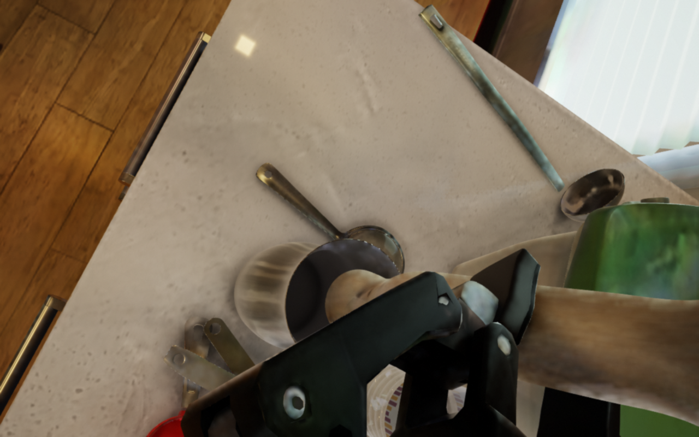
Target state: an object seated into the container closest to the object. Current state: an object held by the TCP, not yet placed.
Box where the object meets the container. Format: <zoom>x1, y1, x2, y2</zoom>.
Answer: <zoom>290, 217, 510, 437</zoom>
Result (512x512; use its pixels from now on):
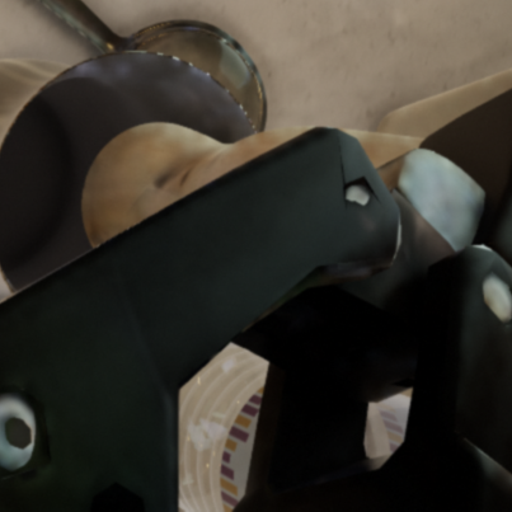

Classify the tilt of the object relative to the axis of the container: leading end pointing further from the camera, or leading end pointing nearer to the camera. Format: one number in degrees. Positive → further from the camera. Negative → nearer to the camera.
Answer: 6

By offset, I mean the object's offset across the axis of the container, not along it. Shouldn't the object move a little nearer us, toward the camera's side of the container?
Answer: Yes
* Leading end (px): [157, 203]
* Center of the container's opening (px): [136, 202]
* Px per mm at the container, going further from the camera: 3.5
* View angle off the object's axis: 18 degrees
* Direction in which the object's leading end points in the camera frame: [-0.29, 0.09, 0.95]
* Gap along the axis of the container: 3 mm
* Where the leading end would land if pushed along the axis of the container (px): [153, 202]
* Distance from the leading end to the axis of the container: 5 mm
